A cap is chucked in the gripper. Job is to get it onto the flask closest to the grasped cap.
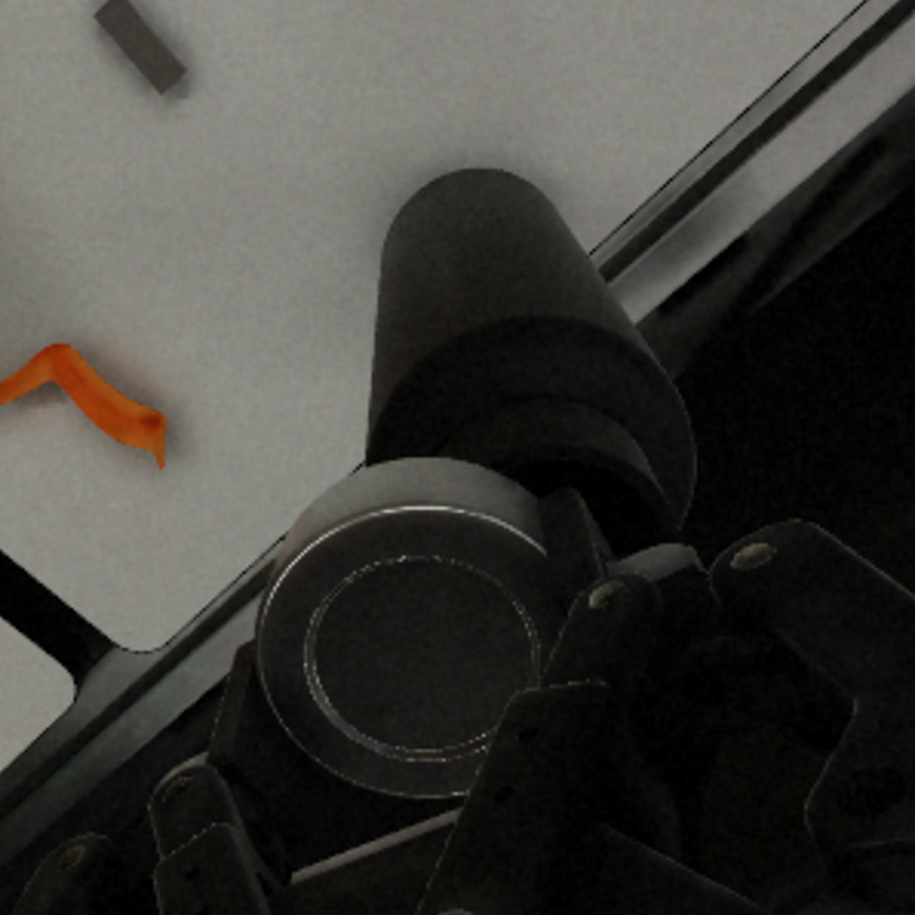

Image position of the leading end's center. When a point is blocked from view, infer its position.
(426, 604)
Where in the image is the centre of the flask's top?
(549, 567)
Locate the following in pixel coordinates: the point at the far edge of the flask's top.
(562, 676)
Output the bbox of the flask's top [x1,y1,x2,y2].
[419, 444, 681, 676]
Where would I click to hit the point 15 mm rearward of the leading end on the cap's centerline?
(423, 644)
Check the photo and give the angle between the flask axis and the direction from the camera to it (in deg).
27
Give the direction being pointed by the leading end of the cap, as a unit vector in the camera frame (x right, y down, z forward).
[0.10, -0.48, 0.87]
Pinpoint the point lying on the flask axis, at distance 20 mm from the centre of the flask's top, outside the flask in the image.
(562, 619)
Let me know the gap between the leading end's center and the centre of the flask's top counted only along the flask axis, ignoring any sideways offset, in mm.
11.1
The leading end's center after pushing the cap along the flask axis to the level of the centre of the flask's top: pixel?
(424, 577)
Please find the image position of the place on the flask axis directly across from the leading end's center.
(556, 594)
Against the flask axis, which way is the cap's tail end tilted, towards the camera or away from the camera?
towards
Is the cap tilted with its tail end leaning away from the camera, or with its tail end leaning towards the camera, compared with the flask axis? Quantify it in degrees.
2° towards
